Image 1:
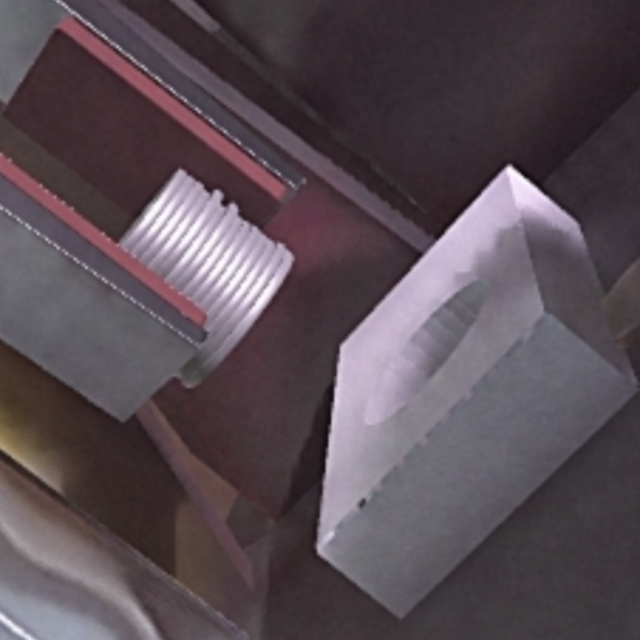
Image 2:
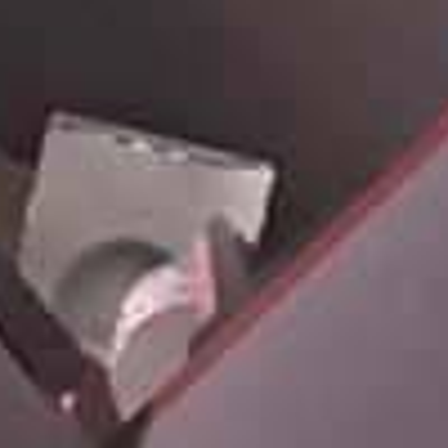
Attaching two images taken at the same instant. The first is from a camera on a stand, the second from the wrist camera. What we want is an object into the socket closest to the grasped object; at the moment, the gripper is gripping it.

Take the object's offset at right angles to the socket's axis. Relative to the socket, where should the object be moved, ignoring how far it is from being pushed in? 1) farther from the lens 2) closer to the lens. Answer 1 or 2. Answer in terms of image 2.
1
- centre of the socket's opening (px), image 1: [425, 351]
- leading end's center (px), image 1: [241, 321]
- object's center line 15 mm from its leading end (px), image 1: [161, 258]
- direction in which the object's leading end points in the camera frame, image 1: [0.79, 0.61, 0.09]
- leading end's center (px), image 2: [190, 331]
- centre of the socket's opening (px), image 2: [122, 305]
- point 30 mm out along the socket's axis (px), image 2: [108, 359]
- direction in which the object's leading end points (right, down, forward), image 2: [-0.04, -0.14, 0.99]
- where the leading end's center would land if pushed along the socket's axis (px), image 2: [191, 290]
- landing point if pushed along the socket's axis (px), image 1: [368, 425]
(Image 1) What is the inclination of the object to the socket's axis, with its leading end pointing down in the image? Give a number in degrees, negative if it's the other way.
-1
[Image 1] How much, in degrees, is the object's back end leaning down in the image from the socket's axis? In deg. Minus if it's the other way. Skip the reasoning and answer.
1
